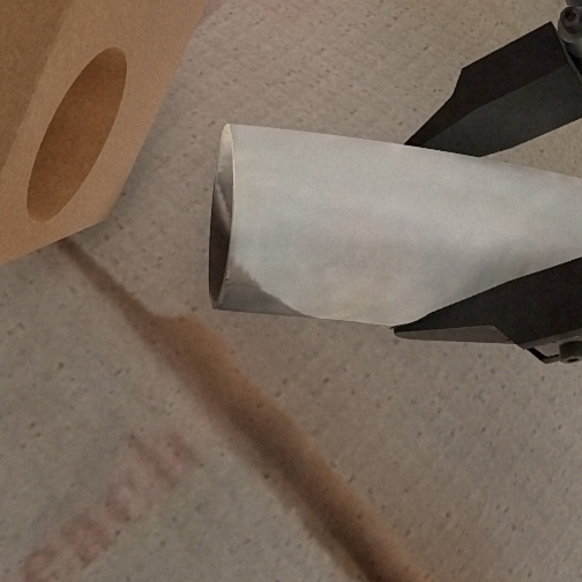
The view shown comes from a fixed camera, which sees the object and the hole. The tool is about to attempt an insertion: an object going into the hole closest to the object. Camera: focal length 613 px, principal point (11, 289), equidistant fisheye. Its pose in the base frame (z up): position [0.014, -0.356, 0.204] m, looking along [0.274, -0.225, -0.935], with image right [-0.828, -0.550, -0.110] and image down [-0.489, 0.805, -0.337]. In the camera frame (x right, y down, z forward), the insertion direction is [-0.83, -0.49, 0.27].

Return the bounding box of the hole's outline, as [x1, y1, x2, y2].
[26, 46, 126, 223]

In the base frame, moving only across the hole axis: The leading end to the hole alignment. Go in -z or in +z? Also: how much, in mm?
+z, 6 mm

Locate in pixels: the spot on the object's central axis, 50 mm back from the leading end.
(419, 237)

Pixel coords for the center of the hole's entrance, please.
(80, 137)

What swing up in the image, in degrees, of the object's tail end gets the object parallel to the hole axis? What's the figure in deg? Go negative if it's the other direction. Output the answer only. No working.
-23

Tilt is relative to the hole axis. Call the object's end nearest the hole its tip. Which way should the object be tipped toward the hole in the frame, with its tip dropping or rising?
rising

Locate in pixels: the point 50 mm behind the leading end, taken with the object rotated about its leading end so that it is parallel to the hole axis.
(404, 325)

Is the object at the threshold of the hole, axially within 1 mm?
No

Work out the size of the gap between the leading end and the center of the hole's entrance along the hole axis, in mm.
36 mm

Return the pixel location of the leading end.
(220, 216)

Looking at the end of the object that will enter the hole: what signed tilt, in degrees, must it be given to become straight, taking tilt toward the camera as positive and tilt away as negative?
-10°

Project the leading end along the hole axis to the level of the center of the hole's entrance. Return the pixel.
(84, 145)

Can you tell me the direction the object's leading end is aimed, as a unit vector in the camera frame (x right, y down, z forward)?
[-0.97, -0.09, 0.21]

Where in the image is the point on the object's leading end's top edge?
(226, 123)

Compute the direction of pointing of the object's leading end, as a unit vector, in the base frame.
[0.91, 0.42, -0.06]

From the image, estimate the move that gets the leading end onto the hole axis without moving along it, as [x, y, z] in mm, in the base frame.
[0.0, 1.5, 5.7]

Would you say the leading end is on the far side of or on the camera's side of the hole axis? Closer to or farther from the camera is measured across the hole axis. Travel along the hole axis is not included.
Far side

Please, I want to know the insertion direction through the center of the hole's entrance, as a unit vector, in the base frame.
[1.00, 0.00, 0.00]
